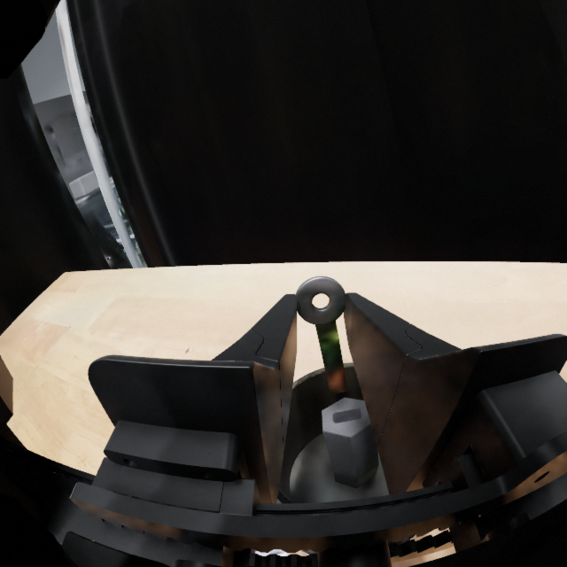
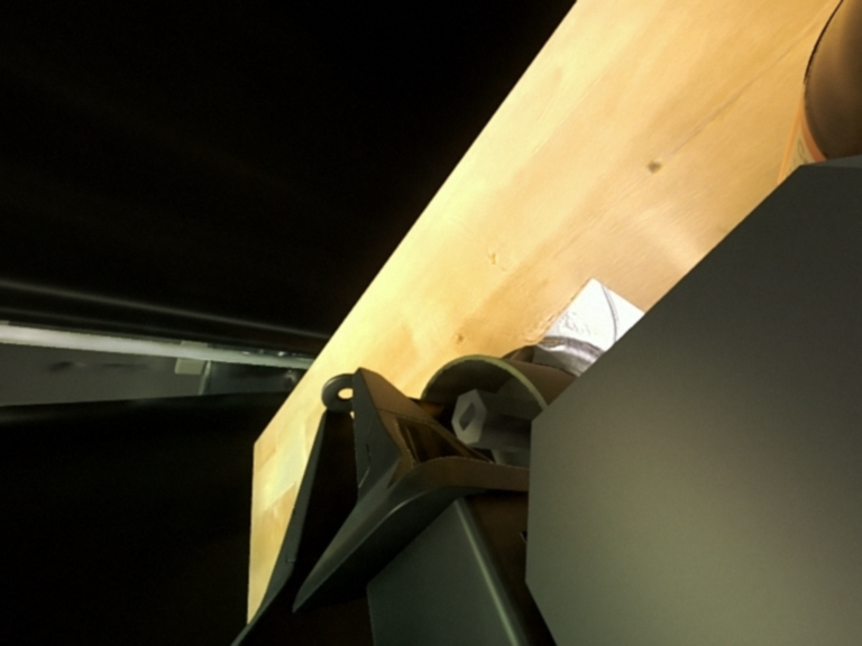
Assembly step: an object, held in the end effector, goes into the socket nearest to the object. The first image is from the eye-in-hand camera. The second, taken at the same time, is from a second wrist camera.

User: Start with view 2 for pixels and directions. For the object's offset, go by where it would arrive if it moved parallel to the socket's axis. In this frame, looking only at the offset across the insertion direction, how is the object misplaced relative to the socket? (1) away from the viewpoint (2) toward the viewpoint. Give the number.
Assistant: 1
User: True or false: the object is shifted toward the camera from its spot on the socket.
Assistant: False
